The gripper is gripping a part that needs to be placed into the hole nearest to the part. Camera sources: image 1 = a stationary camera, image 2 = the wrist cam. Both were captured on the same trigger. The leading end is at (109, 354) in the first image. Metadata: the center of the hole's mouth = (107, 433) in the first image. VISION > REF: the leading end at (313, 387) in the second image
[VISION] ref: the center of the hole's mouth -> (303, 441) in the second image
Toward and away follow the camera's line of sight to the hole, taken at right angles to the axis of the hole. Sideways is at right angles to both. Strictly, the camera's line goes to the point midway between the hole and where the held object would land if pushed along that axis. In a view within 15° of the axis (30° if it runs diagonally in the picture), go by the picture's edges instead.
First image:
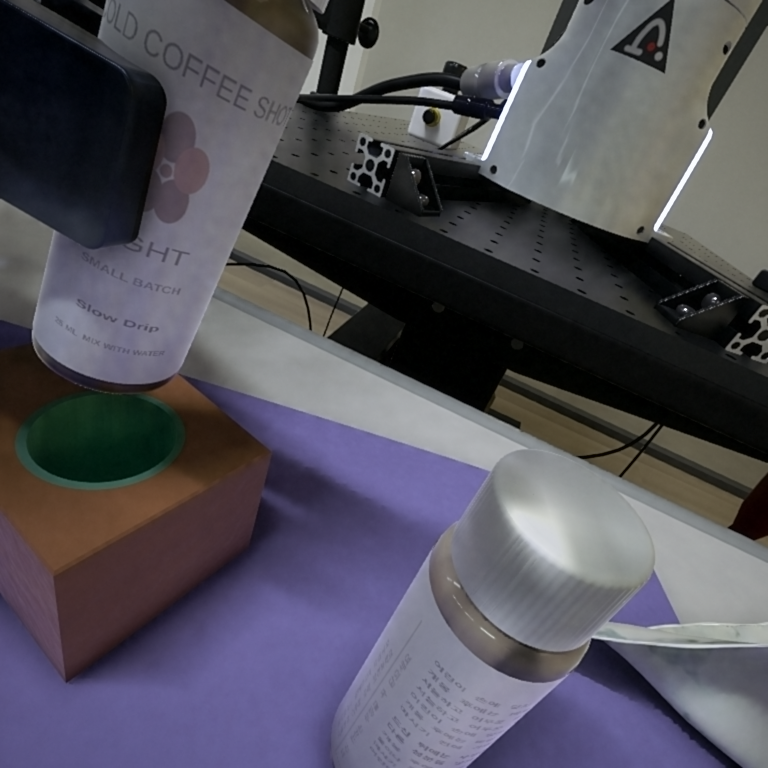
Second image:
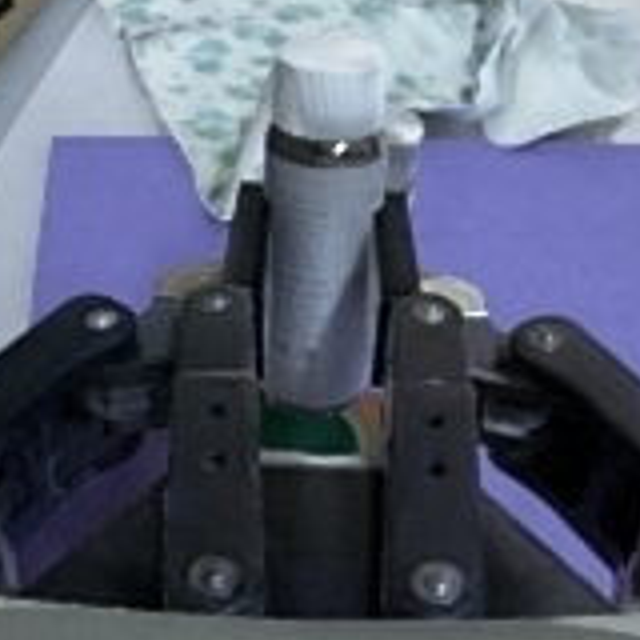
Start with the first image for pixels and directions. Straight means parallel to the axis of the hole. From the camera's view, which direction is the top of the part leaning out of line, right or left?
Right
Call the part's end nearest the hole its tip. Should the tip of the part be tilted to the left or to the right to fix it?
The tip should be tilted to the right.
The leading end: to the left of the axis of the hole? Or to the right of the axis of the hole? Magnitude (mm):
1 mm right
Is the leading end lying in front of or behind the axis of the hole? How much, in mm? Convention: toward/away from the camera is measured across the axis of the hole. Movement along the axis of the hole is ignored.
0 mm
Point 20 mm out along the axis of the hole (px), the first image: (106, 353)
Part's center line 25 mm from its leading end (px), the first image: (149, 236)
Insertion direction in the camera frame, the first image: [-0.31, 0.80, 0.52]
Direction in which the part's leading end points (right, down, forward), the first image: [-0.52, 0.73, 0.45]
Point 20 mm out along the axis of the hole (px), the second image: (314, 389)
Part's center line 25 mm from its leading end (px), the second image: (318, 293)
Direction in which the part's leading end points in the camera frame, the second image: [-0.06, 0.89, 0.44]
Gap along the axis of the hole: 20 mm
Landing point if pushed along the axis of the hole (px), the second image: (303, 439)
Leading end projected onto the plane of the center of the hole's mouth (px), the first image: (110, 434)
